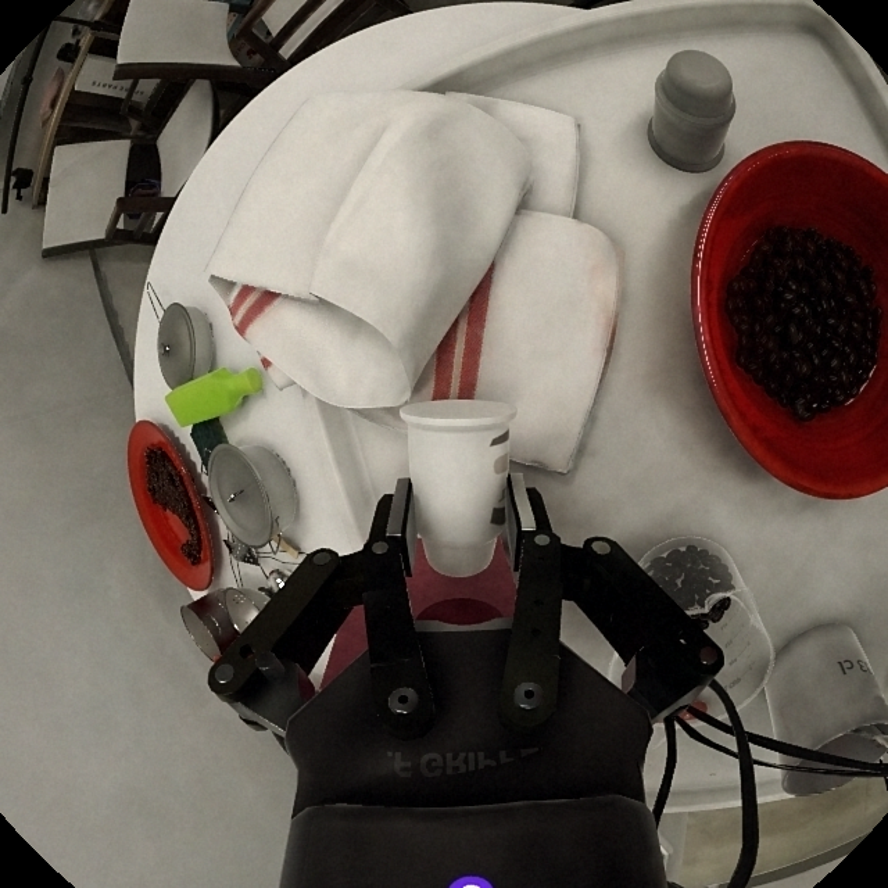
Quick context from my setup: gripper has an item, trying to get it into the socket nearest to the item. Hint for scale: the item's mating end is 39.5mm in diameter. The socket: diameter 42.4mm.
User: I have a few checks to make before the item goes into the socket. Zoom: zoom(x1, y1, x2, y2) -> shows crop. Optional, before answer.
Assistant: zoom(260, 340, 660, 740)
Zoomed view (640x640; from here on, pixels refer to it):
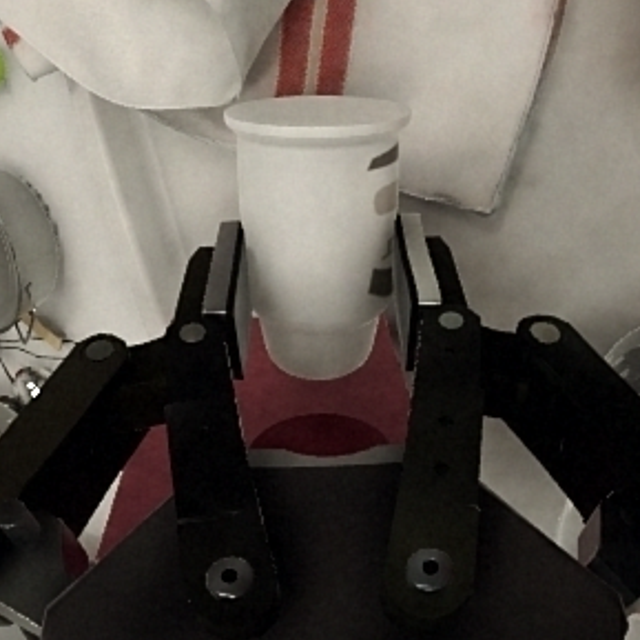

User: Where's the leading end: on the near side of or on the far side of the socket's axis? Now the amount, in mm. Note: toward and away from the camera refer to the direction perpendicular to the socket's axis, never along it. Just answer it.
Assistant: far side, 10.5 mm

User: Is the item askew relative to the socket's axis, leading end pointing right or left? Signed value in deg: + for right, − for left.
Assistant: -1.5

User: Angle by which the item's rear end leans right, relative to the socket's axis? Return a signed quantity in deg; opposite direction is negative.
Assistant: +1.5

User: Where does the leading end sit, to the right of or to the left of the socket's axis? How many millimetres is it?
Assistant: right, 0.8 mm

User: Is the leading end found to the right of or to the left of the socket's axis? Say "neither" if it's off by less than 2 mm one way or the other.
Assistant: neither
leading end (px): (319, 360)
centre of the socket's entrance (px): (319, 456)
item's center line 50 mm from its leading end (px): (318, 190)
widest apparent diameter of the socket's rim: 148 px
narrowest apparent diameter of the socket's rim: 93 px
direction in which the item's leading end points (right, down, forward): [0.02, 0.97, 0.25]
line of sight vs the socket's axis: 49.5°

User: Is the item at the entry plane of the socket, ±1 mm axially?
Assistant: no
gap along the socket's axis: 26.6 mm
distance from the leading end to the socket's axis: 10.6 mm
